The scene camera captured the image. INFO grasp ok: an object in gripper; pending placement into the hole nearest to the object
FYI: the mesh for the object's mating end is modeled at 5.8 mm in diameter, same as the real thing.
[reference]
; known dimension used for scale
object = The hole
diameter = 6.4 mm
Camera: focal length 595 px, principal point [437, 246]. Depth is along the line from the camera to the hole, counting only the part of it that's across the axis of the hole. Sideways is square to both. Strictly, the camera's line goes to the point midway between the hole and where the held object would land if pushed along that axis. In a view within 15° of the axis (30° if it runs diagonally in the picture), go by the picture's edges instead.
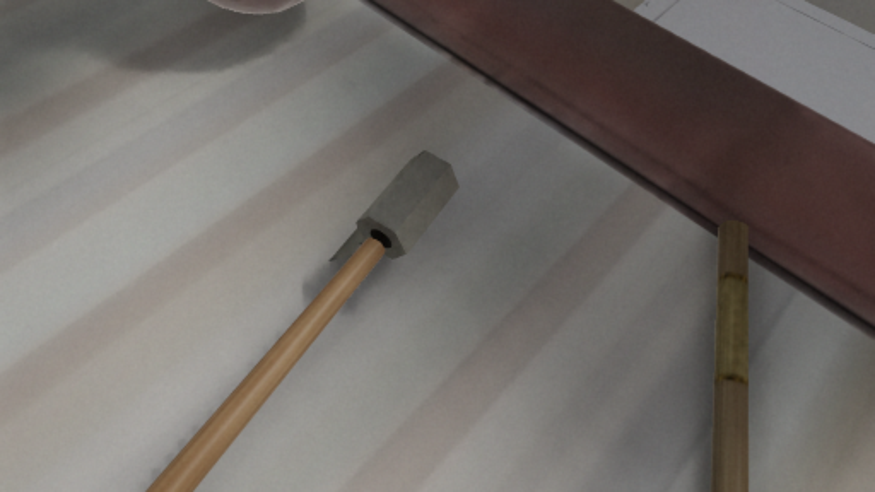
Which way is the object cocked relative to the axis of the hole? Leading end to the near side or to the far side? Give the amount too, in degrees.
far side, 4 degrees

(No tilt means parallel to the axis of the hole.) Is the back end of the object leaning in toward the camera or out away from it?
toward

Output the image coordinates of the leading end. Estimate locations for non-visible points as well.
[376, 245]

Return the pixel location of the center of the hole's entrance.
[380, 238]

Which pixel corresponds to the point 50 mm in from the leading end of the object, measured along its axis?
[236, 412]

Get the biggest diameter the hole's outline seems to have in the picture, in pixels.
27 px

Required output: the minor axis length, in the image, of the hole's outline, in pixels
12 px

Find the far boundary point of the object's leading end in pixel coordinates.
[372, 249]

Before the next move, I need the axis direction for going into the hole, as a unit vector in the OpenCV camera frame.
[0.52, -0.70, 0.48]

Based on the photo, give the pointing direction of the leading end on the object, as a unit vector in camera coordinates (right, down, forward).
[0.51, -0.67, 0.54]

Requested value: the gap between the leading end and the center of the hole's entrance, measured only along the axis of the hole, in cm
0.1 cm

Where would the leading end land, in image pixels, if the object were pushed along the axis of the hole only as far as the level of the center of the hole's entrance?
[379, 241]

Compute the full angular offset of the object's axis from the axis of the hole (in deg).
4 degrees
